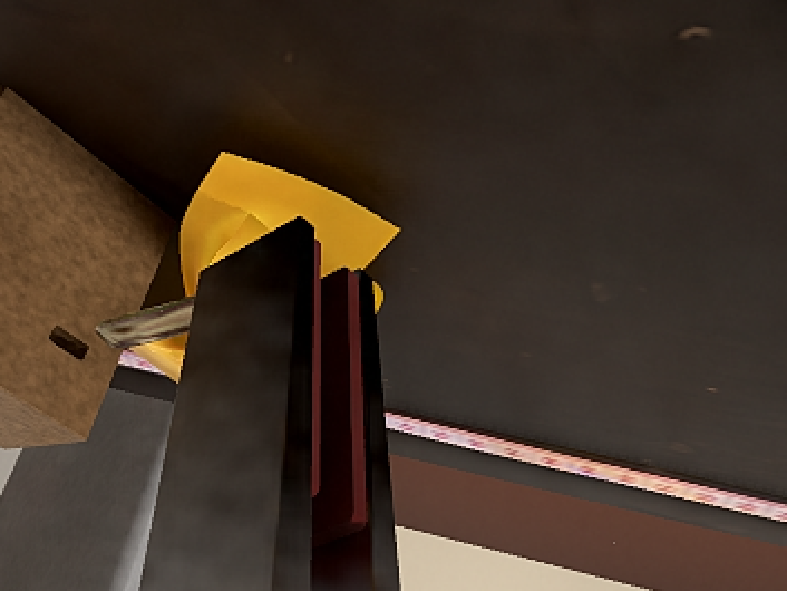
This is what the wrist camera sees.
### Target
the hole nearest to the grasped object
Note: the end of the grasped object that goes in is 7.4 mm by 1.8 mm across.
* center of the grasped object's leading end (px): x=102, y=337
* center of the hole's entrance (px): x=68, y=343
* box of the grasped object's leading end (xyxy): [91, 325, 112, 349]
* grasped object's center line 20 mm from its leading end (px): x=168, y=321
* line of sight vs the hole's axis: 34°
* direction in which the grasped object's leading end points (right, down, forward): [-0.72, 0.31, 0.61]
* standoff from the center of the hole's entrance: 9.0 mm
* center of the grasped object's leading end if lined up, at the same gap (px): x=95, y=337
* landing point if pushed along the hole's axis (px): x=76, y=343
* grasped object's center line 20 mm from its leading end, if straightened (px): x=167, y=323

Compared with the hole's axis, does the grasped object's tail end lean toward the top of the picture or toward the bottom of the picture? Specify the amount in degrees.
up, 1°

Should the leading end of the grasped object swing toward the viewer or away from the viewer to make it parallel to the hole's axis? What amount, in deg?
away, 1°

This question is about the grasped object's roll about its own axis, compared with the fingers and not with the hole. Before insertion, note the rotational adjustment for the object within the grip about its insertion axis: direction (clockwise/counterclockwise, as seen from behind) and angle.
Counterclockwise, 12°

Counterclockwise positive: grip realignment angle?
+12°

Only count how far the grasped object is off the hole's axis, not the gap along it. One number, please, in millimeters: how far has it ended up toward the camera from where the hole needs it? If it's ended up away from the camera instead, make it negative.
-1.7 mm

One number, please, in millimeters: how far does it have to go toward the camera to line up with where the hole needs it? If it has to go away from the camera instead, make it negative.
+1.7 mm

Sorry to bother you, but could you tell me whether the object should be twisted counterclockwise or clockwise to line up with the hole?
Counterclockwise
